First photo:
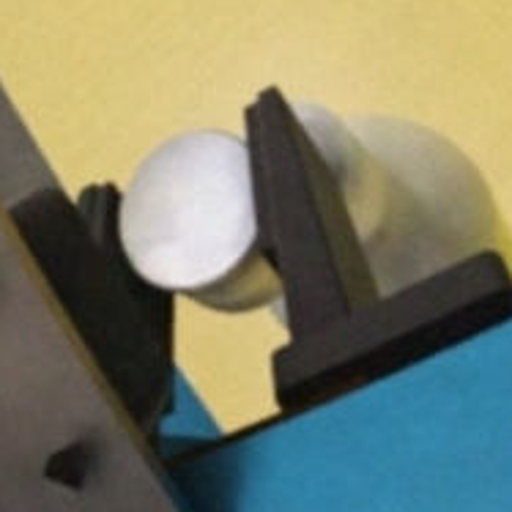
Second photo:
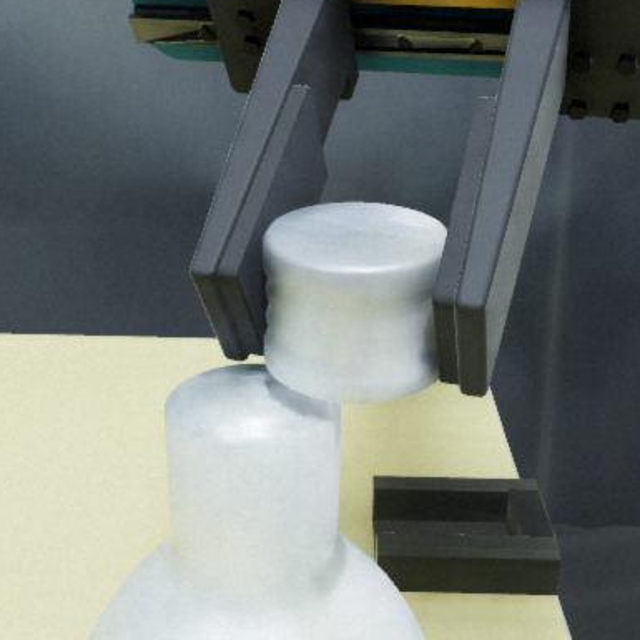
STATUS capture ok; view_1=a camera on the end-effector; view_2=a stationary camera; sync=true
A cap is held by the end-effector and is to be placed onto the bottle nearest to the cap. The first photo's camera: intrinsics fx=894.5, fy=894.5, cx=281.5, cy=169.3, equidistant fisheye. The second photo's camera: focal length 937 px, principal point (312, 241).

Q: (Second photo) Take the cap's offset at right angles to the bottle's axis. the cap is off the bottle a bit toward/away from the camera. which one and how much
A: away, 7.0 mm

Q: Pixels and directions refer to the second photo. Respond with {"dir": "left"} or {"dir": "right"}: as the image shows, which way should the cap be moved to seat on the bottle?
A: {"dir": "left"}

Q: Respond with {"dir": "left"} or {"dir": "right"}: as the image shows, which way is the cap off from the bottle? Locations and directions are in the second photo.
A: {"dir": "right"}

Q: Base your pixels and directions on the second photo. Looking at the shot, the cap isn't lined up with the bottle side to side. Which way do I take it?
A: Left

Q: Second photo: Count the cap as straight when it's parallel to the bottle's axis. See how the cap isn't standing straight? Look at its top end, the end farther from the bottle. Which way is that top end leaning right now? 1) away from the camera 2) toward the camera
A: 2

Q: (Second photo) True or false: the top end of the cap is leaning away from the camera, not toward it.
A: False

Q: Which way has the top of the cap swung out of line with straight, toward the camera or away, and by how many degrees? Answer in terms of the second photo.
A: Toward the camera, 2°
